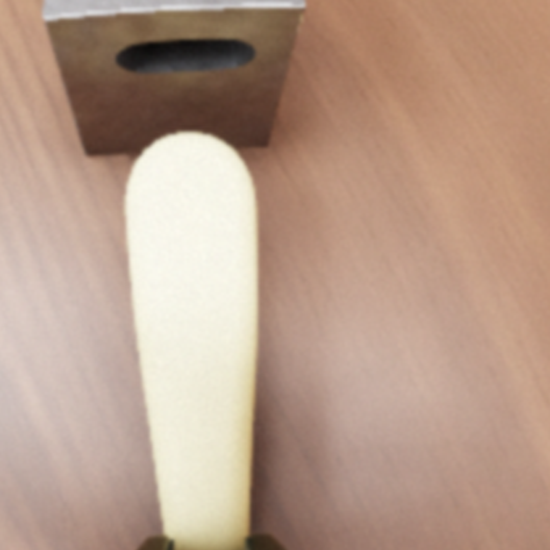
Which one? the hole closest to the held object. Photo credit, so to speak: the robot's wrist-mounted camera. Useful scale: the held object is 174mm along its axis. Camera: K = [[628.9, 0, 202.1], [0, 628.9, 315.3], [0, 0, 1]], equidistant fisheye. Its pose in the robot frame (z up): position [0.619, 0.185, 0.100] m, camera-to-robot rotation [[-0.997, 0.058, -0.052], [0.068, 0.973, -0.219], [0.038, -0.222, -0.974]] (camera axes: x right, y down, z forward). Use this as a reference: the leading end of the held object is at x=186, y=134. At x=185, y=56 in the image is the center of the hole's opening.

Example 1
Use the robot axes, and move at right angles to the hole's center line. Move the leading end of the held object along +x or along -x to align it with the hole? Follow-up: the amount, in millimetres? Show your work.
Move right ≈ 0.8 mm, along [-1.00, 0.00, 0.05]
Move to the far side ≈ -12.9 mm, along [-0.05, 0.00, -1.00]
x: 0.8 × -1.0 + -12.9 × -0.05 = -0.2 mm
Answer: 0.2 mm -x
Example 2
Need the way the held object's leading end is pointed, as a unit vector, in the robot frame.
[-0.01, -1.00, 0.06]
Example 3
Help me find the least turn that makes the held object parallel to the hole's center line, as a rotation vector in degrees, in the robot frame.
[3, 0, 1]
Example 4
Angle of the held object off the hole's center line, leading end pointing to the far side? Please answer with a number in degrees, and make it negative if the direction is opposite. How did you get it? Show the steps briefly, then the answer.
If it were straight, the held object would be seen about 61° from end-on
It's seen about 64° from end-on
Its tail end leans 64 - 61 = 3° to the far side, so its leading end points to the near side
Answer: -3
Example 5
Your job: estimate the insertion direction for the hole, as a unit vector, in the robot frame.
[0.00, -1.00, 0.00]
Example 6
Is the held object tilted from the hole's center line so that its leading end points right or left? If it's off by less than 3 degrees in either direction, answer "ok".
ok
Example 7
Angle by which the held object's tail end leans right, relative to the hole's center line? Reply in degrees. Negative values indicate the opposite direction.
-1
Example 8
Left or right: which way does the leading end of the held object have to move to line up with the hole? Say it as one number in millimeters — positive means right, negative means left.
0.8
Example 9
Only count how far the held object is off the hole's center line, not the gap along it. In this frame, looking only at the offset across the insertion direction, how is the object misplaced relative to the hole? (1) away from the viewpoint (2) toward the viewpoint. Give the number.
1
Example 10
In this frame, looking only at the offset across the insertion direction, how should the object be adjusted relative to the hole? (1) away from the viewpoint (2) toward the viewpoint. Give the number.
2
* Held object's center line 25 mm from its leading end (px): x=194, y=270
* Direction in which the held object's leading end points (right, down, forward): [-0.06, -0.98, 0.16]
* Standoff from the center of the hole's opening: 8.2 mm
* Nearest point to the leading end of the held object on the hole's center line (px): x=188, y=96
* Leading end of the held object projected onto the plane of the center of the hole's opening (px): x=184, y=97
